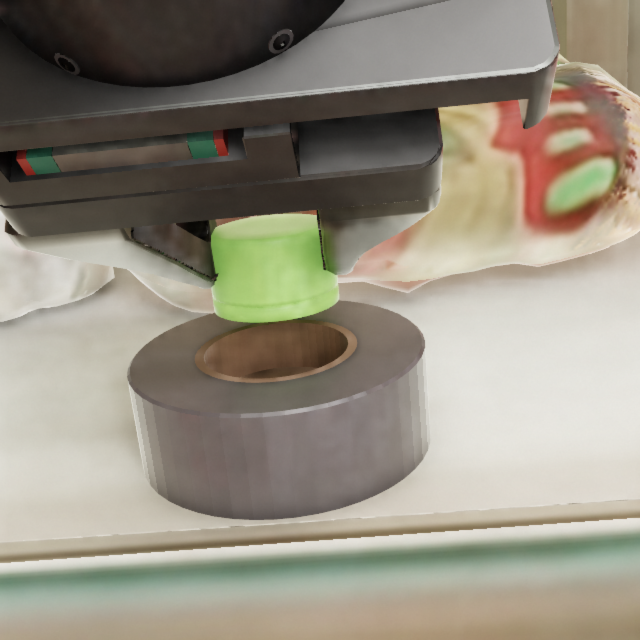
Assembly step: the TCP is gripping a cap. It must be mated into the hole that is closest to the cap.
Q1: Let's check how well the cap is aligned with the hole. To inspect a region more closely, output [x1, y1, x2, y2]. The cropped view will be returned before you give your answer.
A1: [100, 160, 390, 450]
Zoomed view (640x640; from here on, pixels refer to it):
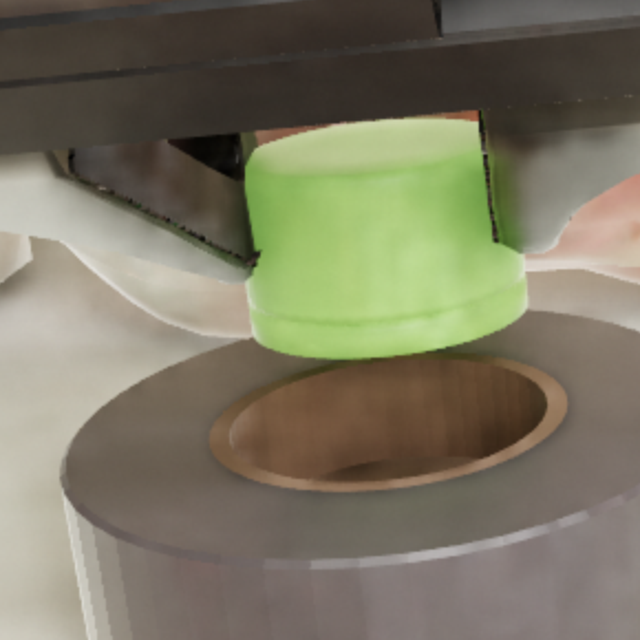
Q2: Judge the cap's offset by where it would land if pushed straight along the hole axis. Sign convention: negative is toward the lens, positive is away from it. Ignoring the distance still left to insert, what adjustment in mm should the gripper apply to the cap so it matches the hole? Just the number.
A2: -16.1
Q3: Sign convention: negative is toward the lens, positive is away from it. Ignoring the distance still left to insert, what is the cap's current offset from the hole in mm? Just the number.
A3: 16.1
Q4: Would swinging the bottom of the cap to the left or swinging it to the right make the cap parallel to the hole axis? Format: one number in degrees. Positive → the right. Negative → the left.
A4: 0
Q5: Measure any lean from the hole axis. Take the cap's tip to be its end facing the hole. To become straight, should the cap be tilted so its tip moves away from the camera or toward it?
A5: It should be tilted so its tip moves away from the camera.
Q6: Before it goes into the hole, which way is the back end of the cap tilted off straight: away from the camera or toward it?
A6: The back end is tilted 3° away from the camera.
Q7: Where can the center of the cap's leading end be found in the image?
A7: [390, 318]
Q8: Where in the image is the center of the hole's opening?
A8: [388, 416]
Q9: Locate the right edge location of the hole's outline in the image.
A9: [546, 397]
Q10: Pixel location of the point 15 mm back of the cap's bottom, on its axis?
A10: [375, 182]
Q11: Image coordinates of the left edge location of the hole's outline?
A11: [229, 435]
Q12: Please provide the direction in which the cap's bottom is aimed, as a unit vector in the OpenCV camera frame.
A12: [0.10, 0.95, 0.30]
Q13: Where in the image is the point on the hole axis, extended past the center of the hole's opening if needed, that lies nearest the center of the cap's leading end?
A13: [383, 372]
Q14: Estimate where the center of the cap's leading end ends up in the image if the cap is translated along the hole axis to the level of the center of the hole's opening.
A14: [395, 360]
